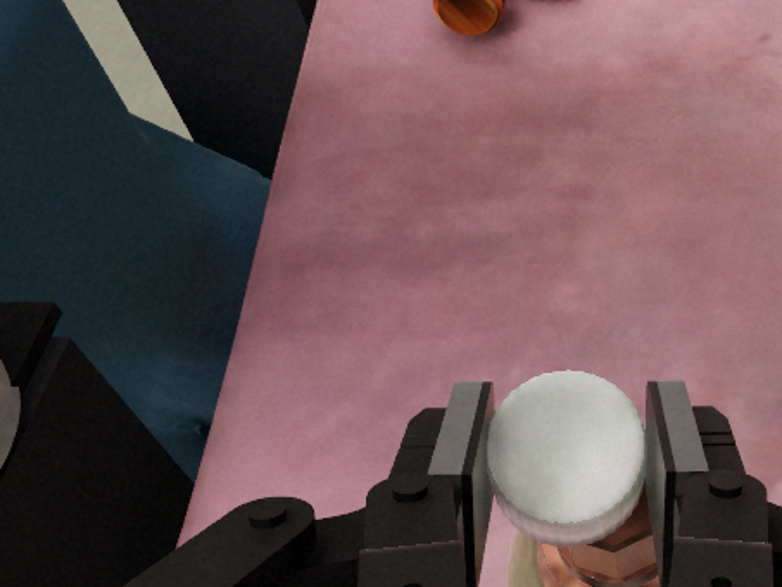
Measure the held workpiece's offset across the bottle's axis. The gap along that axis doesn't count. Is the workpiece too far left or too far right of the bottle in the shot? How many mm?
Left, 7 mm

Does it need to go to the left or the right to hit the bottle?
right

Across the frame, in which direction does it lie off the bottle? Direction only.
left

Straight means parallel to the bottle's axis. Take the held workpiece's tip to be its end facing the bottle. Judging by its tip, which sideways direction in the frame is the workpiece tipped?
Left

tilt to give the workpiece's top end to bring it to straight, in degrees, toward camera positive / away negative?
-13.8°
